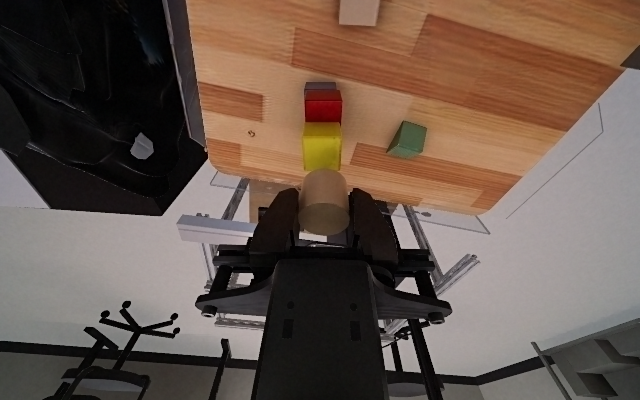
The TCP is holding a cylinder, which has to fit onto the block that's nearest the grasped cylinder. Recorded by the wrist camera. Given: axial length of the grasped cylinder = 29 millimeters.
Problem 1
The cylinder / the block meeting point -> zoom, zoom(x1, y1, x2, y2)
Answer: zoom(260, 110, 390, 240)
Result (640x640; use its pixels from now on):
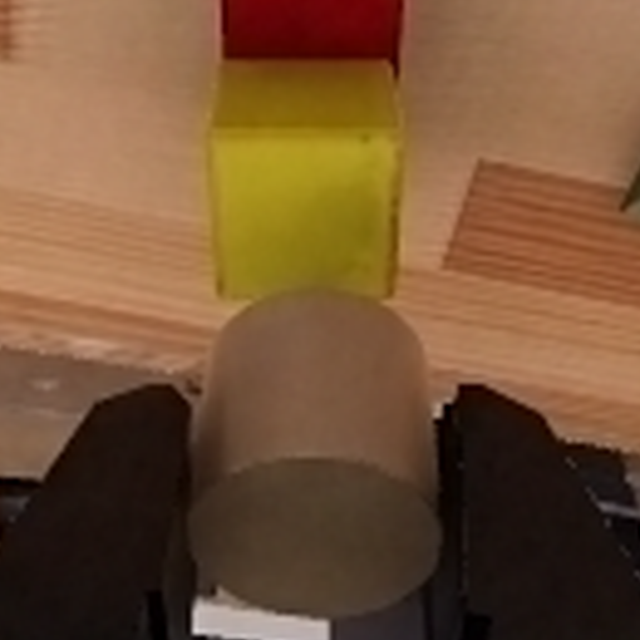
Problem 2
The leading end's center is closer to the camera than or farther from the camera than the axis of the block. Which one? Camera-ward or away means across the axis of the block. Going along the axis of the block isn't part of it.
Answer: farther
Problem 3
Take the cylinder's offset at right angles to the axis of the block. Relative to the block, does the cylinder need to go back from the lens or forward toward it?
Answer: Forward toward the lens, 4.0 mm.
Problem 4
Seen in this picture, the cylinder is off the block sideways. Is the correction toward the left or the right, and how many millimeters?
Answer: Toward the left, 2.2 mm
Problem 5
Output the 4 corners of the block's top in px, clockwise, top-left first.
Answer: (202, 135), (402, 133), (394, 304), (216, 305)
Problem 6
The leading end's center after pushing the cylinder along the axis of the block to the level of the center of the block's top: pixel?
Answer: (317, 247)
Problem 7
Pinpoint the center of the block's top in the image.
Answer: (303, 224)
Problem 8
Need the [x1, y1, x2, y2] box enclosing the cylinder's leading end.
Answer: [206, 284, 428, 452]
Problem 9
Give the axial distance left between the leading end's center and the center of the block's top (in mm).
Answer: 32.2 mm
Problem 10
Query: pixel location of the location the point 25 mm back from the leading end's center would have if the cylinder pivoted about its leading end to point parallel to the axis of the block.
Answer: (316, 507)
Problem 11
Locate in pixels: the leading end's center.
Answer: (317, 374)
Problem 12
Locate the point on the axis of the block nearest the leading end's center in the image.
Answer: (300, 349)
